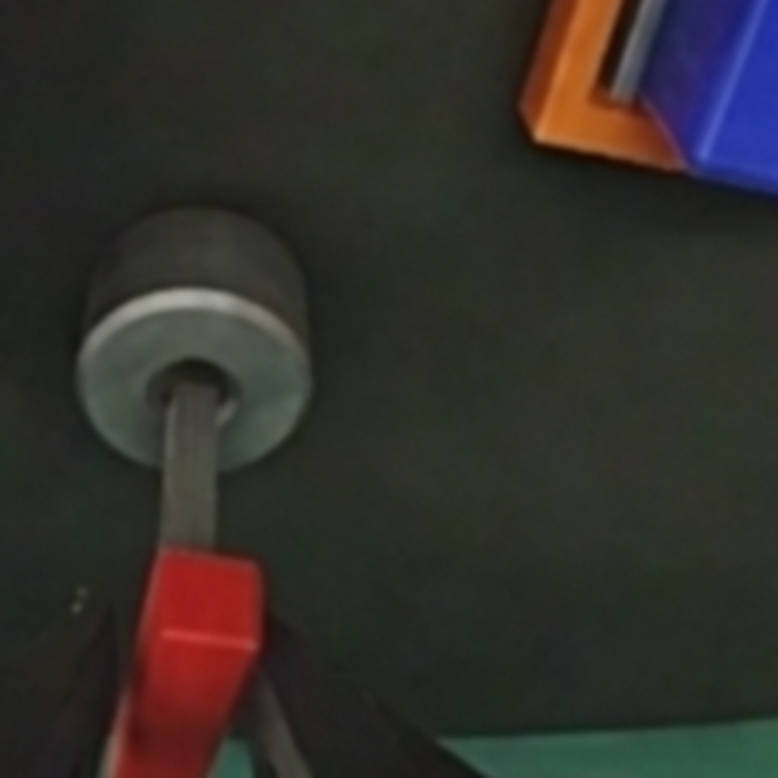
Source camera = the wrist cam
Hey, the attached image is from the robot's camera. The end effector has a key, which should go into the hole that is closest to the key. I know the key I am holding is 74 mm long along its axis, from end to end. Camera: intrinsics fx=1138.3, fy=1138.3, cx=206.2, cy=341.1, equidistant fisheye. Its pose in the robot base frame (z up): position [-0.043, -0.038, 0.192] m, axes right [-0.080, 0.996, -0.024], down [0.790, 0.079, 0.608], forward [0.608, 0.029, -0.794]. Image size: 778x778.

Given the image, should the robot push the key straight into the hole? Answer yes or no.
Yes. It's lined up and straight, so guide it straight in.

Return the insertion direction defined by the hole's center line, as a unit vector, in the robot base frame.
[0.00, 0.00, -1.00]

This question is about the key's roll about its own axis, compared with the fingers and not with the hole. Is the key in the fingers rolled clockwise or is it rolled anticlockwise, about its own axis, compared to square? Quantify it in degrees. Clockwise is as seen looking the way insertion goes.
11° clockwise

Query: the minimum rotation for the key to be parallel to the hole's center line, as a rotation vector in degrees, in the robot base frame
[0, 1, 0]

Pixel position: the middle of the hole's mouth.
(192, 394)

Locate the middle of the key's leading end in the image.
(193, 398)

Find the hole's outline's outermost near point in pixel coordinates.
(194, 359)

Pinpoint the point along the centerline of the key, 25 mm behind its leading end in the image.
(189, 494)

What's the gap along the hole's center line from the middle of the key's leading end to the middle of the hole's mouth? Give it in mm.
1.0 mm

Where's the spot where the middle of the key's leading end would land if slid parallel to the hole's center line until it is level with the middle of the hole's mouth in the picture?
(194, 395)
